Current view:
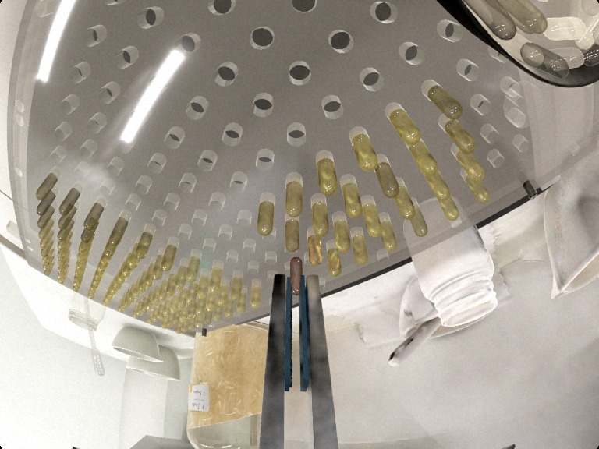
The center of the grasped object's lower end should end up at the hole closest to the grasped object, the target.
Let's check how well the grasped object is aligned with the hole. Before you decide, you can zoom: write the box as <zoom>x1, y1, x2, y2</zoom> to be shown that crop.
<zoom>240, 210, 340, 310</zoom>
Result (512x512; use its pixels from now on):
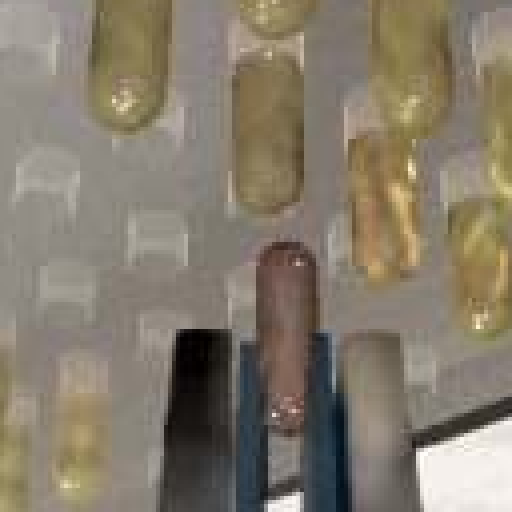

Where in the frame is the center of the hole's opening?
x=260, y=211

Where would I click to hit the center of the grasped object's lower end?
x=286, y=240

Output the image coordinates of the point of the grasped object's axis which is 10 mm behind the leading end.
x=287, y=340

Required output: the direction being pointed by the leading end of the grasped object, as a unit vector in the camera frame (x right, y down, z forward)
[-0.01, -0.95, 0.32]

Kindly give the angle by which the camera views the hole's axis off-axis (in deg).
56

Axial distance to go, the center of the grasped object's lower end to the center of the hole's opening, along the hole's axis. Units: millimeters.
3.5 mm

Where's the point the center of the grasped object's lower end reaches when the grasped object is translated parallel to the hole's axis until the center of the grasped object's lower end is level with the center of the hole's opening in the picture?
x=286, y=211

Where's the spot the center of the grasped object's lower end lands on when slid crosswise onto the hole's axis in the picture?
x=260, y=241

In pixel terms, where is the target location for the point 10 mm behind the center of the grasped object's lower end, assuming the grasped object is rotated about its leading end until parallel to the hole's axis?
x=288, y=328

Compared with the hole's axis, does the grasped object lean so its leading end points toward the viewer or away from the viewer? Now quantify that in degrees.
21 degrees toward

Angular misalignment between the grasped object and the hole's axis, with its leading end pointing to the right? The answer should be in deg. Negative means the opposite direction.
0

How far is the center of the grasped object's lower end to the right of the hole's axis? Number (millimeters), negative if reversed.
2.6

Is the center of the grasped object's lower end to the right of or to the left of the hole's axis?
Right
